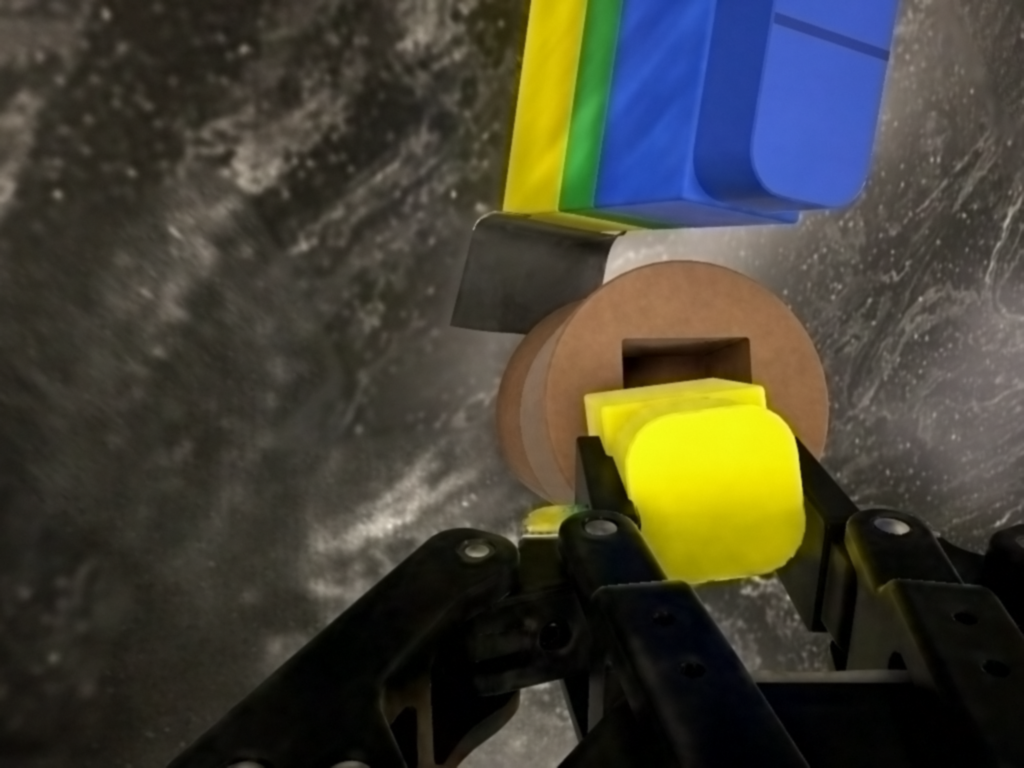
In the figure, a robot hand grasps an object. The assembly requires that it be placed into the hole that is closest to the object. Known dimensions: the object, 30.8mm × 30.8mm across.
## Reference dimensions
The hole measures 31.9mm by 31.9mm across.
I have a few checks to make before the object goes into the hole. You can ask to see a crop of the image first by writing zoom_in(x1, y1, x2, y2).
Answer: zoom_in(420, 280, 860, 720)
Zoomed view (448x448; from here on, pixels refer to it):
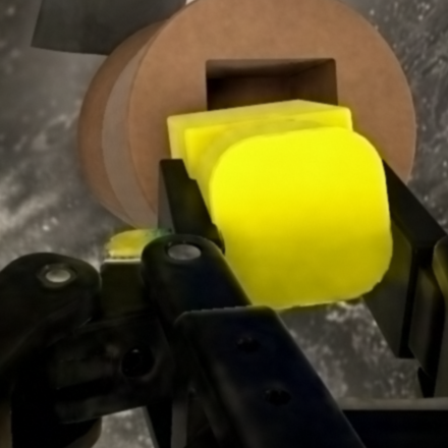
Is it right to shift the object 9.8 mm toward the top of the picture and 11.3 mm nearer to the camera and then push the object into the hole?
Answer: No. That move goes the wrong way. Tilt the object's rear end 8 degrees toward the top of the picture and 8 degrees further from the camera, pivoting on its leading end. Roll it 6 degrees clockwise, as seen from its rear end. Move the object 9.8 mm toward the top of the picture and 11.3 mm further from the camera. Then guide it straight in.
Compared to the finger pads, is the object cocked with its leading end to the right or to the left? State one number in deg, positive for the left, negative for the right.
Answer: 0
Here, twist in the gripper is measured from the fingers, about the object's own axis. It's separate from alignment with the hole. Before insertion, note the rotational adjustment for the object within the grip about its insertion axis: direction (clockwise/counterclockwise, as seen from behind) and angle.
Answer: Clockwise, 7°
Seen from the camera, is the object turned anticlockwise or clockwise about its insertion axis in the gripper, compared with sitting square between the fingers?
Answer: Anticlockwise
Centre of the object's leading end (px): (242, 174)
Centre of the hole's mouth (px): (274, 125)
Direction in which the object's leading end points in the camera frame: [0.00, -0.05, 1.00]
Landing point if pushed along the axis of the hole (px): (236, 175)
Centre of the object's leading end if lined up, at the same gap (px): (280, 123)
